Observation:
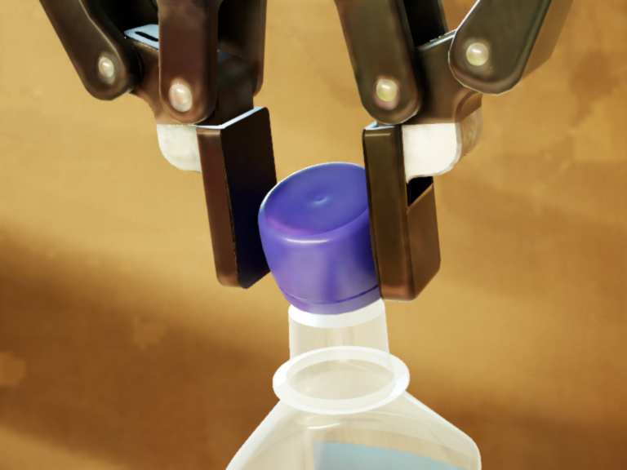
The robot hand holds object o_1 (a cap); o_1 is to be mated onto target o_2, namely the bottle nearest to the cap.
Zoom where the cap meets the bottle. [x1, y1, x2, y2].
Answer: [210, 110, 470, 370]
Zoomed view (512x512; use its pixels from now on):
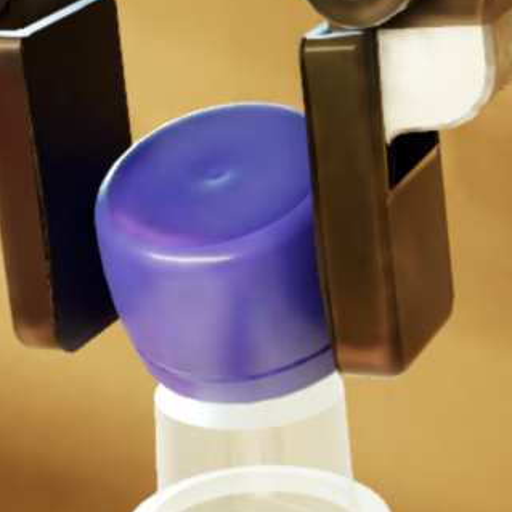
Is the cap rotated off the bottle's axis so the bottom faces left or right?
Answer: Right
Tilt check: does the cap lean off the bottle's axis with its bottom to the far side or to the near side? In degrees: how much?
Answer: 20° to the far side
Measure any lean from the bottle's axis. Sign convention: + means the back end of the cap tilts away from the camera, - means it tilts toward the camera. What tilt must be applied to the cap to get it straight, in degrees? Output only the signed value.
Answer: +20
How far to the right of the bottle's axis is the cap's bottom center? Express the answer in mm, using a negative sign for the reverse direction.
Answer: 1.9
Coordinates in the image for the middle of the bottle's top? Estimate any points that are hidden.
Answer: (249, 389)
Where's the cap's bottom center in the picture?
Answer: (260, 318)
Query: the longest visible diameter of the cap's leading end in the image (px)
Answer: 254
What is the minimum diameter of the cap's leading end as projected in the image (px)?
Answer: 164
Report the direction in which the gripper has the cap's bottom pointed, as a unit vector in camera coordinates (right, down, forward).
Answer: [0.24, 0.75, 0.61]
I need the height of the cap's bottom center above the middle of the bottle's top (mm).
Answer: 9.3
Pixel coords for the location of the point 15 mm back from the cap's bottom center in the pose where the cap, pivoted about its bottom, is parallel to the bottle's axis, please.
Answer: (252, 197)
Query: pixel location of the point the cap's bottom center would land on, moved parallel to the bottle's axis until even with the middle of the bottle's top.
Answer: (265, 390)
